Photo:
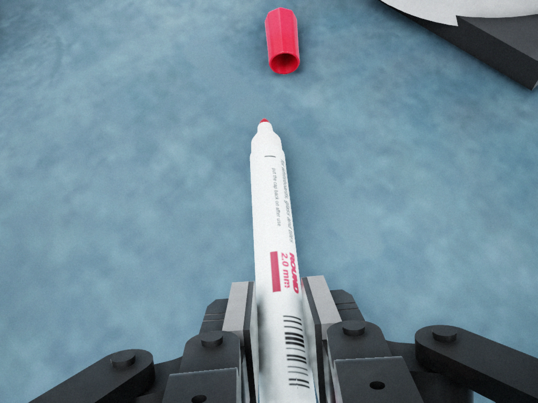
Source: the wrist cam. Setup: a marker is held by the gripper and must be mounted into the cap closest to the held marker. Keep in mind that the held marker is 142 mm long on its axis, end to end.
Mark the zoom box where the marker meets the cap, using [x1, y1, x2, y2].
[160, 30, 360, 230]
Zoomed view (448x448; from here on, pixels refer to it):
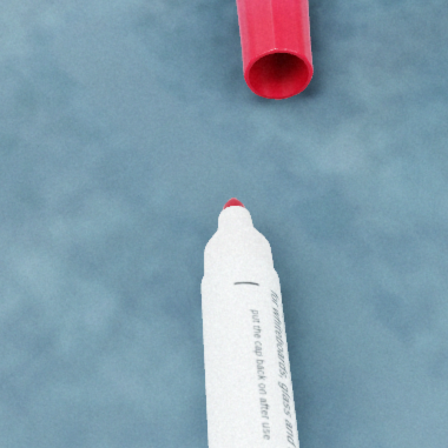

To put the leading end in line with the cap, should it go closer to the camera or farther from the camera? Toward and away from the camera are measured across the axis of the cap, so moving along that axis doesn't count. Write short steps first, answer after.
Leading end at [233, 200], cap at [278, 75]
Gap along the axis ≈ 38.6 mm
Pushed straight in, it lands at [225, 63]
Its miss has a component of 15.8 px closer to the camera
Scale that way ≈ 3.38 px/mm
Offset = 15.8 / 3.38 = 4.7 mm
Final answer: farther

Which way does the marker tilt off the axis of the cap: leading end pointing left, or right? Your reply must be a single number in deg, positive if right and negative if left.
-1

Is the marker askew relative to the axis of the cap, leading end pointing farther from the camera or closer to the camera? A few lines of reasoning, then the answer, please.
If it were straight, the marker would be seen about 50° from end-on
It's seen about 36° from end-on
Its rear end leans 50 - 36 = 14° closer to the camera, so its leading end points farther from the camera
Final answer: farther
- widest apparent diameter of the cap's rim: 60 px
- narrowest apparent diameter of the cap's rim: 44 px
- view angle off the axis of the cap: 44 deg
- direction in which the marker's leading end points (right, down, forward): [-0.06, -0.71, 0.70]
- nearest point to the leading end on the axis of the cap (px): [290, 211]
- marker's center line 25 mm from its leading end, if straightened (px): [238, 302]
